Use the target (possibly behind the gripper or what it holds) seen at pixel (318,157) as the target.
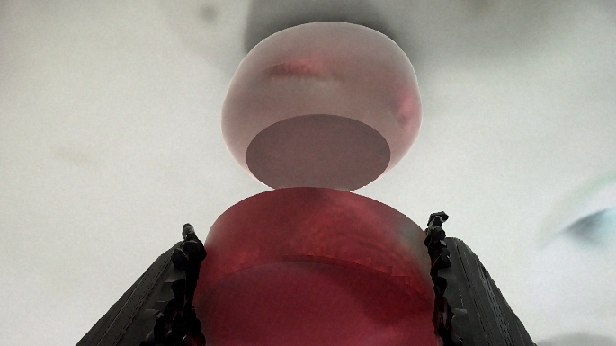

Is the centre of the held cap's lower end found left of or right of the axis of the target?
Right
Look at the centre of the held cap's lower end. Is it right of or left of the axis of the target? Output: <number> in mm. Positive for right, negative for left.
1
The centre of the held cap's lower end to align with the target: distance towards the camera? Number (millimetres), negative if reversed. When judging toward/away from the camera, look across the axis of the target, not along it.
-9
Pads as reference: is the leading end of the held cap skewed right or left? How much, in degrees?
1° right
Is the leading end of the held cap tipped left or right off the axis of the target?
Right
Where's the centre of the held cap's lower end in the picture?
(319, 261)
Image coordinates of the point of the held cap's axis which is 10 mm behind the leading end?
(314, 314)
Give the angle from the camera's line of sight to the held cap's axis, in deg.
46
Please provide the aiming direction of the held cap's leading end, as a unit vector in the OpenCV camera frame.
[0.09, -0.62, 0.78]
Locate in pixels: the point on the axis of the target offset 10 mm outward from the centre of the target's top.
(316, 190)
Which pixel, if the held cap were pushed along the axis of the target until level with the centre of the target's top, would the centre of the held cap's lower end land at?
(326, 118)
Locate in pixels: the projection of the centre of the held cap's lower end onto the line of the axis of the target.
(310, 302)
